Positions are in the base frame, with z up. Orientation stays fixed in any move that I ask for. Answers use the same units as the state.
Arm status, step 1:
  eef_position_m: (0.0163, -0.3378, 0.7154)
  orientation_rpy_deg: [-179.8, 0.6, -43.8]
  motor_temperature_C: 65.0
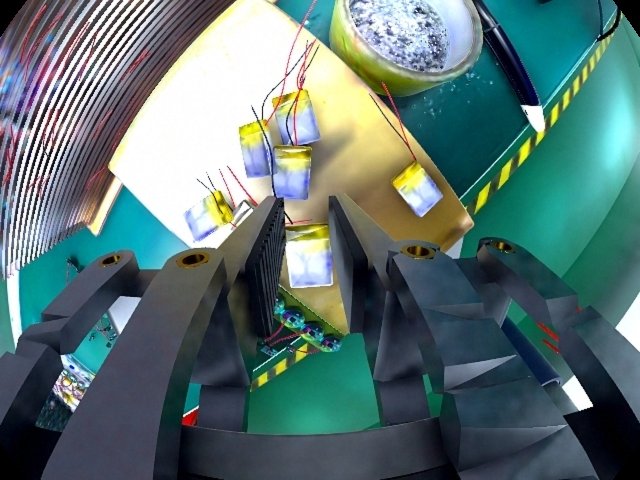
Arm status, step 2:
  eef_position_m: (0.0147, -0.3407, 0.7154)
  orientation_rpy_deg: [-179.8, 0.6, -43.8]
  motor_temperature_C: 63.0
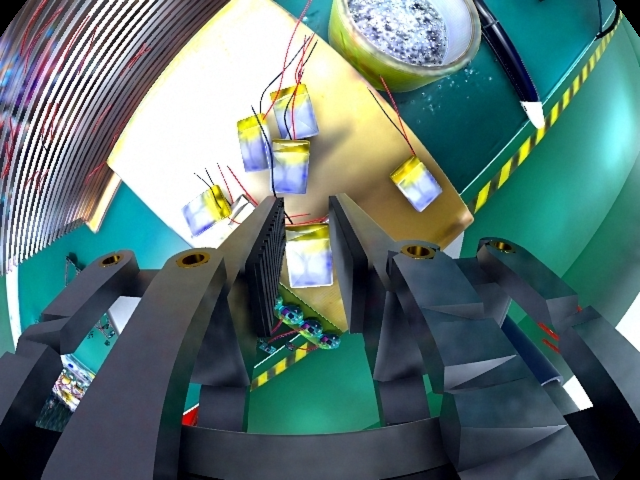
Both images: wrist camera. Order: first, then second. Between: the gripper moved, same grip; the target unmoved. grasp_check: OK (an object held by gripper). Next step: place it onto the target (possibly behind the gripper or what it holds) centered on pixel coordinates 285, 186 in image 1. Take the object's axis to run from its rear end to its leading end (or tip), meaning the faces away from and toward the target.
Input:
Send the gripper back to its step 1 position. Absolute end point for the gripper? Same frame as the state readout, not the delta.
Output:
(0.0163, -0.3378, 0.7154)

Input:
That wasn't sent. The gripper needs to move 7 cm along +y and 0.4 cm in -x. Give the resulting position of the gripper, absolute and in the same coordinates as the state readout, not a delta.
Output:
(0.0107, -0.2707, 0.7154)
